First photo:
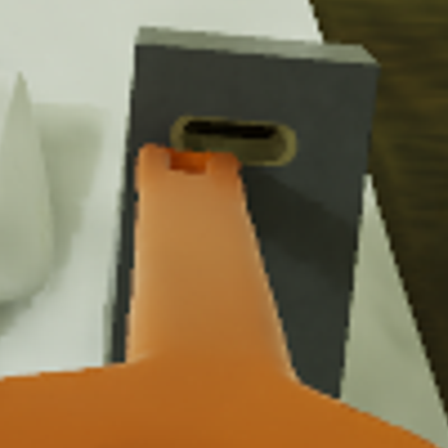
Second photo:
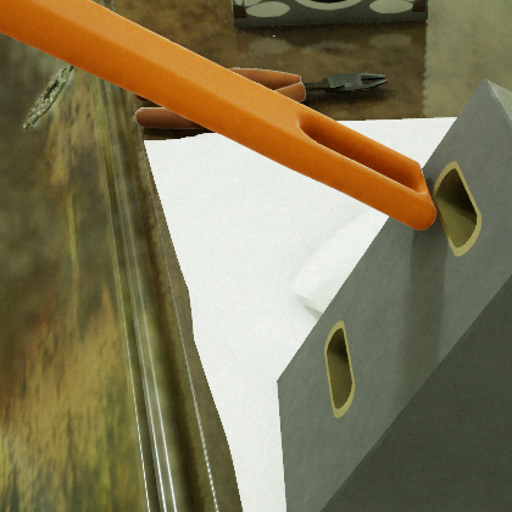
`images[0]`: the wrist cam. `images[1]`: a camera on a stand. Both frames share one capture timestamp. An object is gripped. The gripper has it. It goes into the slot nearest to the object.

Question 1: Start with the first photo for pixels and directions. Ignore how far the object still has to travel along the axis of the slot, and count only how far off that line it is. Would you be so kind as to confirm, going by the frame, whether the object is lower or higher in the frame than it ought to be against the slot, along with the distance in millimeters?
Lower, 4 mm
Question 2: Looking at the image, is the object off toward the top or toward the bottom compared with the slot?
It's off toward the bottom of the image.
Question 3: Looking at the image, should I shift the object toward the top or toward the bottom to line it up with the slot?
Shift it toward the top of the image.
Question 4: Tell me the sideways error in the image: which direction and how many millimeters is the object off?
Left, 10 mm
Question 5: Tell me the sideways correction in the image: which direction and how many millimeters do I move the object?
Right, 10 mm
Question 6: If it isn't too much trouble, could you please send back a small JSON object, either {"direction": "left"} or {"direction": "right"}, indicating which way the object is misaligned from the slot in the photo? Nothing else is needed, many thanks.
{"direction": "left"}
